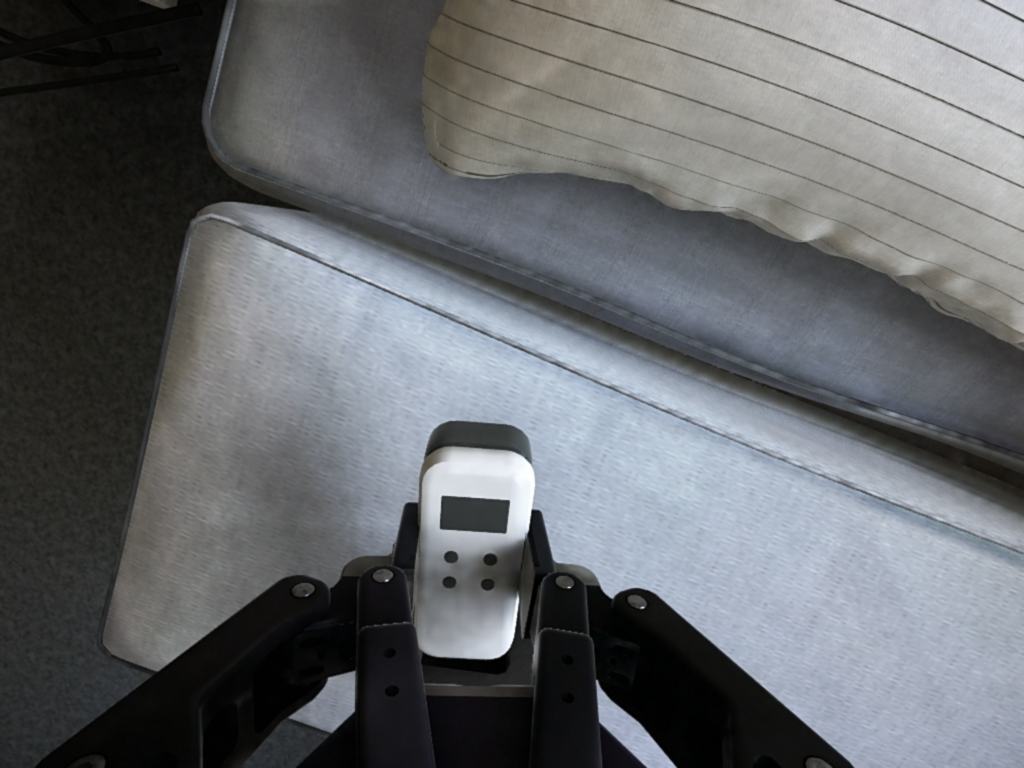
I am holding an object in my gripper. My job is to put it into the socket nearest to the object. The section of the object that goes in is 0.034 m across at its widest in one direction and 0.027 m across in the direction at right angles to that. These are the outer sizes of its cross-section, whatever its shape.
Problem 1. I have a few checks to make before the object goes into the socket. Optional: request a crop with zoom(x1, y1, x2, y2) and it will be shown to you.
zoom(250, 330, 650, 730)
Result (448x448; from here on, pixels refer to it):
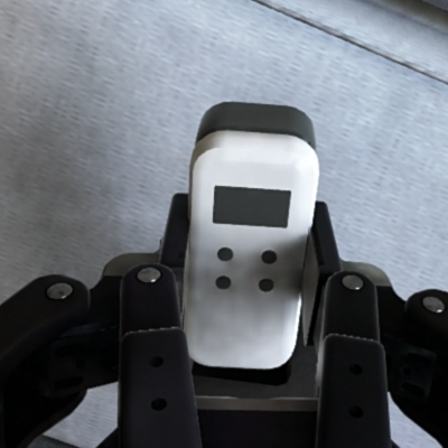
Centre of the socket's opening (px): (240, 341)
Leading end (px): (240, 336)
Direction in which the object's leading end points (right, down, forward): [-0.10, 0.92, 0.39]
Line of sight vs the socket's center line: 36 degrees
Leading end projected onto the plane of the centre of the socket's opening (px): (238, 349)
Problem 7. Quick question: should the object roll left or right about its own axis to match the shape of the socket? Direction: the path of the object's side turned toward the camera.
Left
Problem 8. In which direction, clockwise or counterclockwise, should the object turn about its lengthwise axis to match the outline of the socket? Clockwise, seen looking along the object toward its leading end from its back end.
Clockwise
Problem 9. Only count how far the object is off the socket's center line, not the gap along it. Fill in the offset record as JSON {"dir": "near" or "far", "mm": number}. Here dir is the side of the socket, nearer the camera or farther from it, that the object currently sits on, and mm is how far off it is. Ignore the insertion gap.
{"dir": "near", "mm": 3}
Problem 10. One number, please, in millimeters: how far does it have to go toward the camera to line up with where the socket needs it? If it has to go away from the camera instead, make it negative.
-3 mm
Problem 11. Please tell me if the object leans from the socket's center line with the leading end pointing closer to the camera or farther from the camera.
Closer
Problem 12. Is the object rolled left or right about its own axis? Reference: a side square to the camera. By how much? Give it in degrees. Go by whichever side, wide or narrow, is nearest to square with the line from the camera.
0 degrees
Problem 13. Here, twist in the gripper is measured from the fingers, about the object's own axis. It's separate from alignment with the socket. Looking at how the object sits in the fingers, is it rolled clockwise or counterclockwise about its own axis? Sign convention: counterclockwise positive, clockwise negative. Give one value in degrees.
-3
